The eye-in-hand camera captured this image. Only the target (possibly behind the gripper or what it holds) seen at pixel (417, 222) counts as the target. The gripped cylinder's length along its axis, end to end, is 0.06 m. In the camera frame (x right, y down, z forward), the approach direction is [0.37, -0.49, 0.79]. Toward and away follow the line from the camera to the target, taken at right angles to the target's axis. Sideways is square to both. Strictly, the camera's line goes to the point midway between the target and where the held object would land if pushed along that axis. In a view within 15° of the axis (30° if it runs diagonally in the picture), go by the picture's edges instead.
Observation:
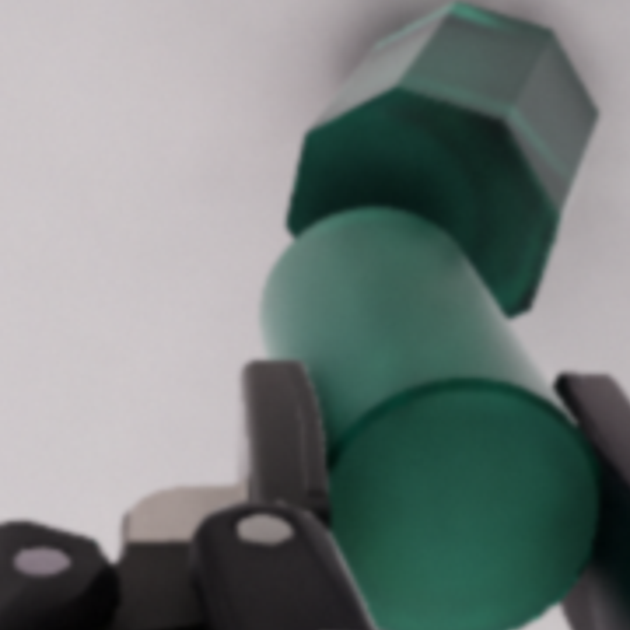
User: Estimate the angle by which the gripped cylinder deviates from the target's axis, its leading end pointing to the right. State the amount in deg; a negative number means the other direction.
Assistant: -16

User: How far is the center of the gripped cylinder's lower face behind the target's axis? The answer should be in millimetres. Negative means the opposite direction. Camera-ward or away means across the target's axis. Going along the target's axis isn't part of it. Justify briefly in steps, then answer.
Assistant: Leading end at (368, 312), target at (417, 222)
Gap along the axis ≈ 18.3 mm
Pushed straight on, it lands at (402, 253)
Its miss has a component of 34.6 px away from the viewer
Scale that way ≈ 6.12 px/mm
Offset = 34.6 / 6.12 = 5.7 mm
=> 5.7

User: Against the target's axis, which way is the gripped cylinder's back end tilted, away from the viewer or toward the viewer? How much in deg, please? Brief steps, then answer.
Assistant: Leading end at (368, 312)
50 mm back along its center line: (435, 459)
If it were straight, that would be at (244, 525)
The difference has a component of 123.8 px toward the viewer
At about 7.26 px/mm, that's 123.8 / 7.26 = 17.1 mm
Its back end leans asin(17.1 / 50) = 20° that way, so its leading end points away from the viewer
=> 20° toward
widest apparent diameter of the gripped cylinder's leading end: 221 px
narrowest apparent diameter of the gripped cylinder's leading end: 204 px
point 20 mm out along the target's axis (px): (380, 285)
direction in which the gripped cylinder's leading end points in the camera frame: [-0.03, -0.34, 0.94]
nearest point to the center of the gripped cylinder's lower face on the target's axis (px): (383, 279)
